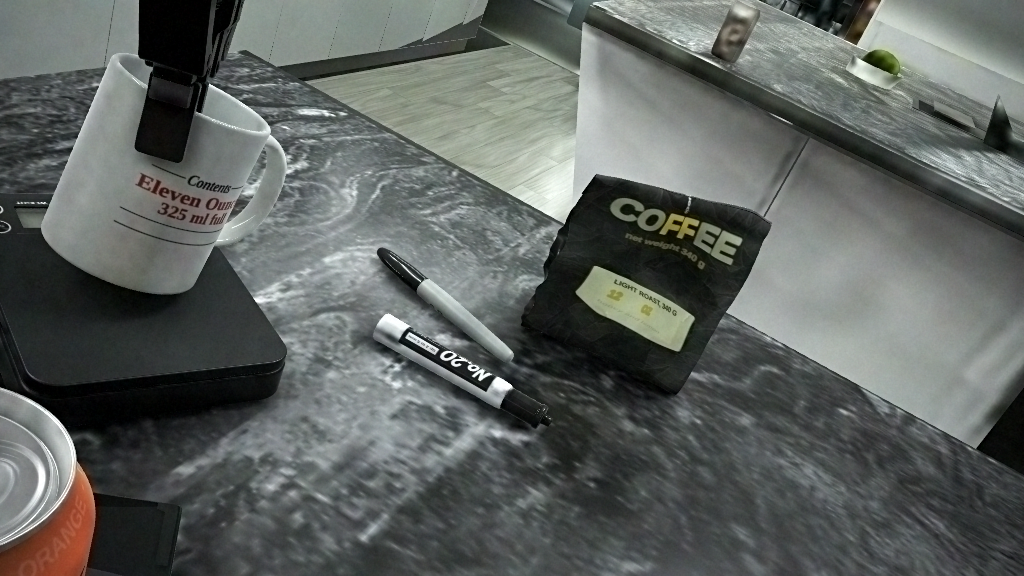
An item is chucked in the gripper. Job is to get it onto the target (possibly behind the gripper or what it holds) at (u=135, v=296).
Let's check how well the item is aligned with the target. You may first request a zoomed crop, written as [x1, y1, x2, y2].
[0, 0, 550, 550]
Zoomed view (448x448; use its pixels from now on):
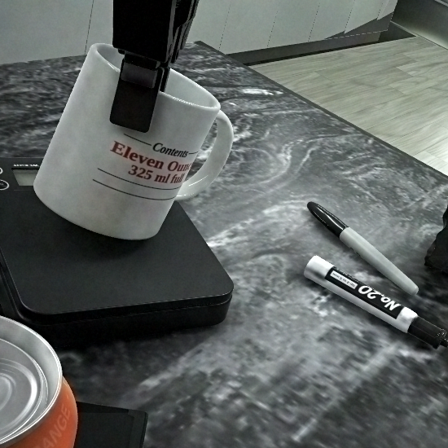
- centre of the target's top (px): (110, 241)
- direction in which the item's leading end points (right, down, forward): [-0.49, 0.84, 0.22]
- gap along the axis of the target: 14.6 mm
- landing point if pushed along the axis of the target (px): (94, 226)

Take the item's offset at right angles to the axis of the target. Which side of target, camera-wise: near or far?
Far.

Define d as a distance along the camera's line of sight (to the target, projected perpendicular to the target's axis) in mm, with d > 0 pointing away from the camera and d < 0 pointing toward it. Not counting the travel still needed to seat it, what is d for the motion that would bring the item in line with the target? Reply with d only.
-14.6

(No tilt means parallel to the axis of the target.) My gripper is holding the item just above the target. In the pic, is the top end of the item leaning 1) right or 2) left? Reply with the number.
1

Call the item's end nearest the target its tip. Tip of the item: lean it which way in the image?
Right

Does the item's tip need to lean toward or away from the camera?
It needs to lean away from the camera.
